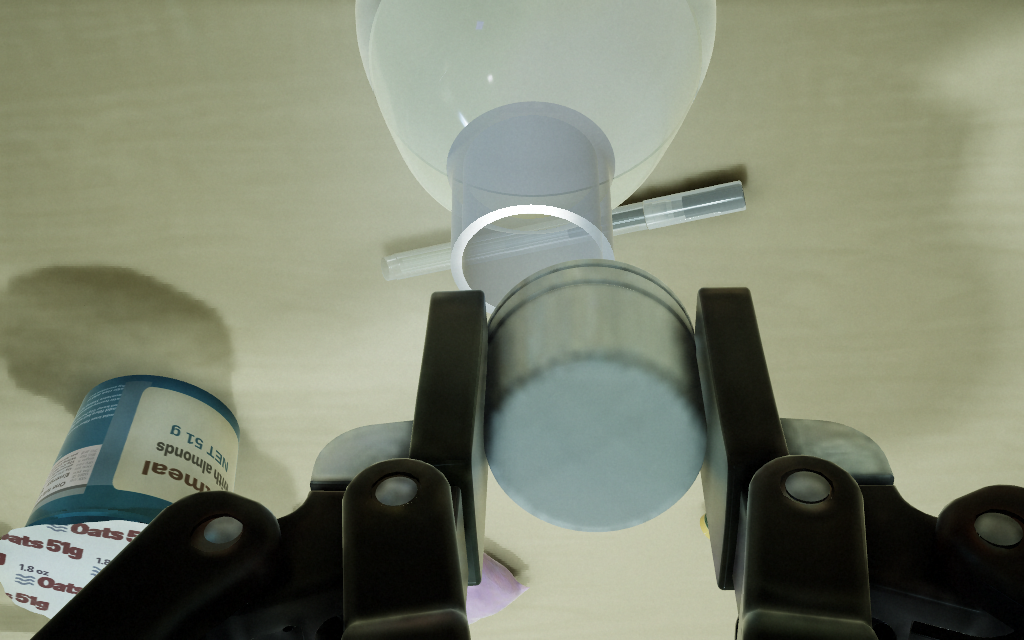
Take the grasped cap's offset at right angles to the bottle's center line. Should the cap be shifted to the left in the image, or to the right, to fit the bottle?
It should be shifted to the left.

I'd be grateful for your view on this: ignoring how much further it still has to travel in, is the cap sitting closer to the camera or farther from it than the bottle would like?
farther

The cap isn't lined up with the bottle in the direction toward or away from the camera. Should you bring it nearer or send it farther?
Nearer

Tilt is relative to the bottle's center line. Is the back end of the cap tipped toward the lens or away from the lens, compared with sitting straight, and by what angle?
Toward the lens, 18°

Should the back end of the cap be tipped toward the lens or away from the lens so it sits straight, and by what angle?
Away from the lens, 18°
